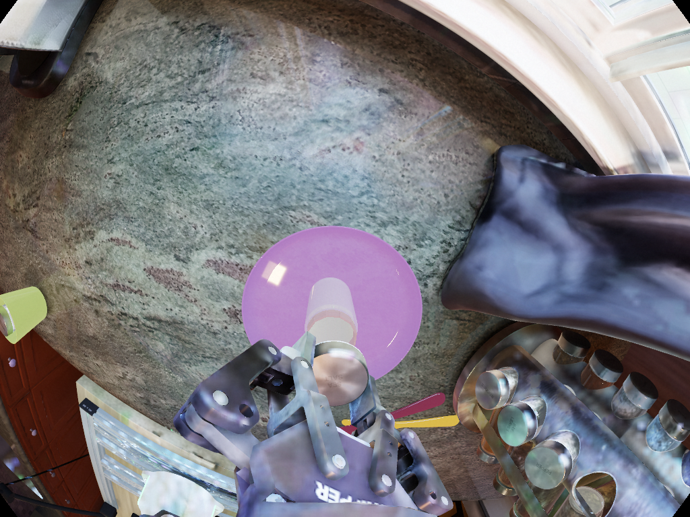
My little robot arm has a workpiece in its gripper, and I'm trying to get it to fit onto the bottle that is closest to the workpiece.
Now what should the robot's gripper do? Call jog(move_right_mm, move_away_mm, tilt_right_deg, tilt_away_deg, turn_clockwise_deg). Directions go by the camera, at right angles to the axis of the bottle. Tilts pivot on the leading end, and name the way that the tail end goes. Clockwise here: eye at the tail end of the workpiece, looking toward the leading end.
jog(-0.3, -6.3, -1, 1, 0)
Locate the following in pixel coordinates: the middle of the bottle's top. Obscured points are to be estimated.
[331, 337]
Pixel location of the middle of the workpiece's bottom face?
[333, 369]
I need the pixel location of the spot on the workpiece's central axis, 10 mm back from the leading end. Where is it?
[333, 377]
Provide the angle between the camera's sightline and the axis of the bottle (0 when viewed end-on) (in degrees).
29
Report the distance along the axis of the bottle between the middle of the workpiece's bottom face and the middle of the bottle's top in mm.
32.1 mm
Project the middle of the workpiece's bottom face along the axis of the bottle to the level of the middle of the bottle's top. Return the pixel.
[332, 344]
